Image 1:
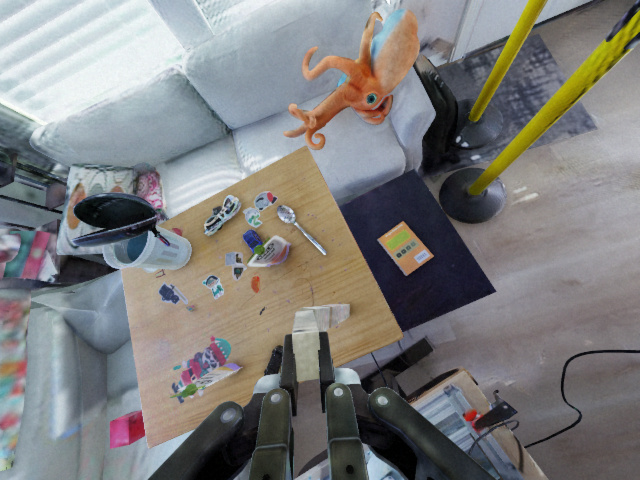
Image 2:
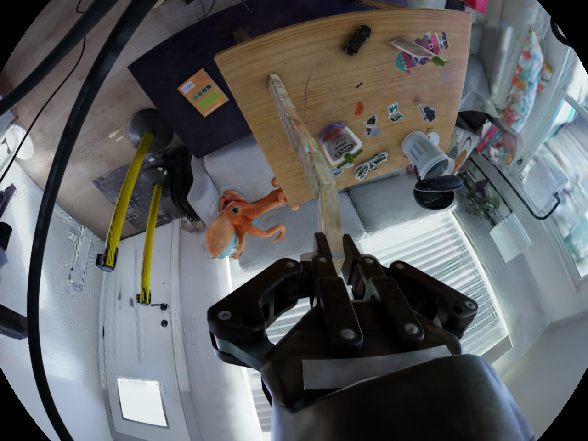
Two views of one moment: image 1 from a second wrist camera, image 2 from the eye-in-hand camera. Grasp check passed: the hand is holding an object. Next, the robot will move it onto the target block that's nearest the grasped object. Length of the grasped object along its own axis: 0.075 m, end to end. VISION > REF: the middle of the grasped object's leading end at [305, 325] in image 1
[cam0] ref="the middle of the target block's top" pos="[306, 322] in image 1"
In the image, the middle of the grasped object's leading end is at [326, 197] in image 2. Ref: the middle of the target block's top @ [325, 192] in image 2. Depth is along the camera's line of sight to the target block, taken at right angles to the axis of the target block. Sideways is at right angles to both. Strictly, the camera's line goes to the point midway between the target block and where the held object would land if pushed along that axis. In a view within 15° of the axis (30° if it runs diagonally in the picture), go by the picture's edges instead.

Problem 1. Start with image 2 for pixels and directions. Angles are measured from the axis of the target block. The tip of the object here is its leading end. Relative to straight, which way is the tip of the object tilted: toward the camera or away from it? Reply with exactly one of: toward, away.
away
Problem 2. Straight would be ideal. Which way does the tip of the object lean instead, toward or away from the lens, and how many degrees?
Away from the lens, 15°
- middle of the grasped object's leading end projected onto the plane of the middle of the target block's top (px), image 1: [307, 324]
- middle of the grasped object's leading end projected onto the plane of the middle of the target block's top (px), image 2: [324, 191]
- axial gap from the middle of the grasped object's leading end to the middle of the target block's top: 7 mm
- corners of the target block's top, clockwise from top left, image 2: [321, 183], [336, 183], [328, 200], [314, 201]
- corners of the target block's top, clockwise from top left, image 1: [299, 307], [315, 308], [313, 338], [297, 336]
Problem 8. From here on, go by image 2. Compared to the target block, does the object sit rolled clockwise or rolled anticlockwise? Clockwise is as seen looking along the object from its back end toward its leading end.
anticlockwise
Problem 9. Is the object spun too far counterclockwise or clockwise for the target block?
Counterclockwise
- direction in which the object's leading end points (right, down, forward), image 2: [0.04, -0.73, 0.69]
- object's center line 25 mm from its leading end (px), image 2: [328, 216]
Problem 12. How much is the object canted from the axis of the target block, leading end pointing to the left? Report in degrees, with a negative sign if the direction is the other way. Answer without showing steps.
-11
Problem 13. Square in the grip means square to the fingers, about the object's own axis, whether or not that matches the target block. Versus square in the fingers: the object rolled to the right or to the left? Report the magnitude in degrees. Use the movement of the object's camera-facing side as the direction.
2° left
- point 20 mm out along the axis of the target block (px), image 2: [331, 208]
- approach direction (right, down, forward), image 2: [-0.23, -0.81, 0.54]
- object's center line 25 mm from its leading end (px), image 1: [305, 333]
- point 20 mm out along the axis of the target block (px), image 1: [299, 324]
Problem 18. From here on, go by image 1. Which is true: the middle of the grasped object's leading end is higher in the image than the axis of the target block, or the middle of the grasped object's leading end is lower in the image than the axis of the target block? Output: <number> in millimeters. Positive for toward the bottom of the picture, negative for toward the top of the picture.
2
